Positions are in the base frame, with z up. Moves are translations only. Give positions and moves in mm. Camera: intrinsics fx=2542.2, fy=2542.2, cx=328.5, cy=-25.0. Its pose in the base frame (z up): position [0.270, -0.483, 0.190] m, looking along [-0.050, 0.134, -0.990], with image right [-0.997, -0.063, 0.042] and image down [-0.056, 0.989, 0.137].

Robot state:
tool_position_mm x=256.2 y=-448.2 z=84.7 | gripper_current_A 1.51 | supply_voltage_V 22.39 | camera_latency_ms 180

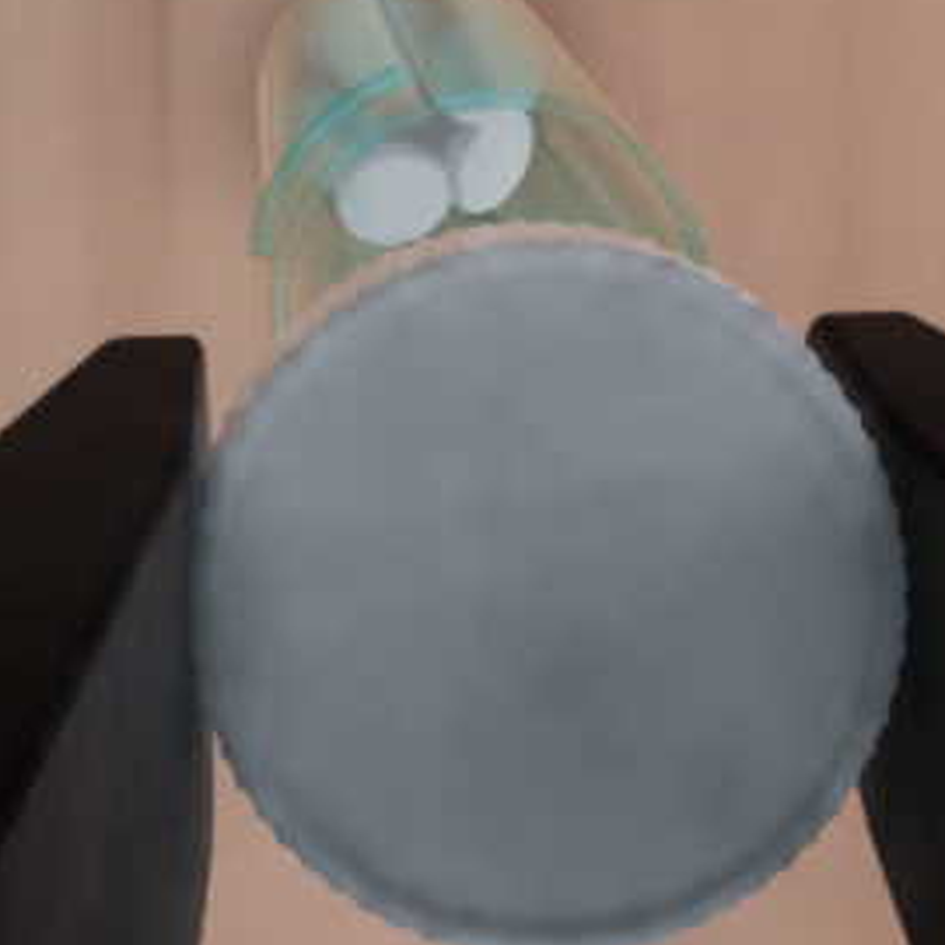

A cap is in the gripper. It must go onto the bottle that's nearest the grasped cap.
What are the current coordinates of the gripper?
x=256.2 y=-448.2 z=84.7
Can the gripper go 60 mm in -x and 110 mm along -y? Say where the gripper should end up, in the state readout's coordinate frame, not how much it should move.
x=196.2 y=-558.2 z=84.7
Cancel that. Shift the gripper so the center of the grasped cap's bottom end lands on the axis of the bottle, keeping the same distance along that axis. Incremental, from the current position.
x=-1.8 y=-1.1 z=0.0
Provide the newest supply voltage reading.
22.39 V
